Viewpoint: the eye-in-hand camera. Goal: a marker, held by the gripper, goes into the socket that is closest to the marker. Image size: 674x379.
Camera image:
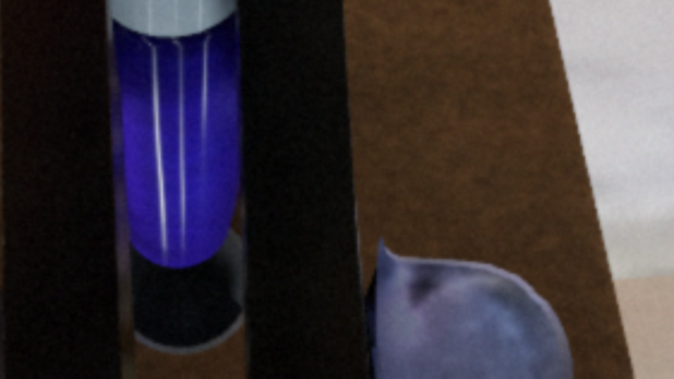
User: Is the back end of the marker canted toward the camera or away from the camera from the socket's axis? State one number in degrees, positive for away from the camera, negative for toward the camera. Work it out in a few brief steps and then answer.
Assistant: If it were straight, the marker would be seen about 21° from end-on
It's seen about 24° from end-on
Its back end leans 24 - 21 = 3° away from the camera, so its leading end points toward the camera
=> 3
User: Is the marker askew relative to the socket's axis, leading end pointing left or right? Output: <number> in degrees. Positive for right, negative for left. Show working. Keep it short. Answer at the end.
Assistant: Leading end at (177, 218)
30 mm back along its center line: (172, 56)
If it were straight, that would be at (168, 74)
The difference has a component of 5.3 px right
At about 13.03 px/mm, that's 5.3 / 13.03 = 0.4 mm
Its back end leans asin(0.4 / 30) = 1° that way, so its leading end points left
=> -1
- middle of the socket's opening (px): (181, 281)
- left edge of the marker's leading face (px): (123, 221)
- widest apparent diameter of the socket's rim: 136 px
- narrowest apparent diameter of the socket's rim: 129 px
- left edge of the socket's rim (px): (114, 285)
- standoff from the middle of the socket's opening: 17.0 mm
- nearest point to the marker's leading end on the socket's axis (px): (177, 215)
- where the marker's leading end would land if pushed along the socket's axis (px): (181, 283)
